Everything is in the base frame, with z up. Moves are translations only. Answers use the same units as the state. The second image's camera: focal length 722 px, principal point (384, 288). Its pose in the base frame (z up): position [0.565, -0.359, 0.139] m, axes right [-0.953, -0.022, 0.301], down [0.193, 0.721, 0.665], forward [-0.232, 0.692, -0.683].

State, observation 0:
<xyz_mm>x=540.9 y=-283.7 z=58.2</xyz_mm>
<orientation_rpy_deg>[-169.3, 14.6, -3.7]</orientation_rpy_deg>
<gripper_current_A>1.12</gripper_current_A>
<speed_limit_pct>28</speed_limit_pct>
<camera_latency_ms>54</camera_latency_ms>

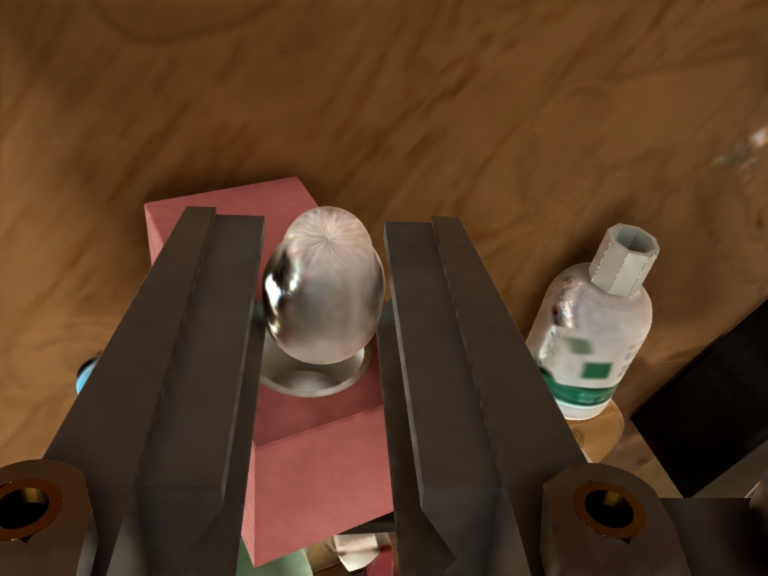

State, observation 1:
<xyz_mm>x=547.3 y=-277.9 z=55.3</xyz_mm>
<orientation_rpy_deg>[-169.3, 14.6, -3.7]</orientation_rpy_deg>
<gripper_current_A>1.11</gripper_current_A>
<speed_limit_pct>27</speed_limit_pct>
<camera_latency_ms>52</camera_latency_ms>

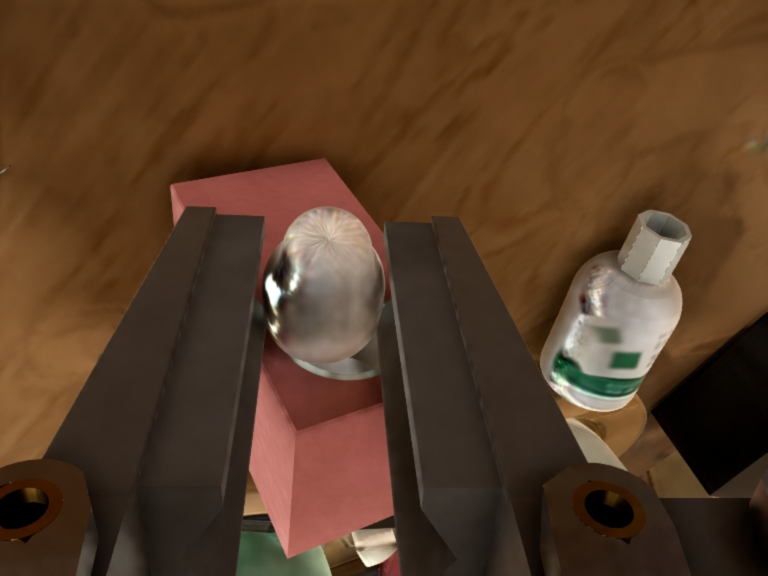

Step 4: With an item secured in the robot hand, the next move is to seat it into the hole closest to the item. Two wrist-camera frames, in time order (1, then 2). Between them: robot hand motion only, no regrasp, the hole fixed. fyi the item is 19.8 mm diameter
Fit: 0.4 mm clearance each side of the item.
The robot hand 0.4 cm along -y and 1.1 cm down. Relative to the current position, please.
x=0.0 y=-4.0 z=-11.0
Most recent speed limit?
27%
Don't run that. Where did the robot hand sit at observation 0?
x=540.9 y=-283.7 z=58.2
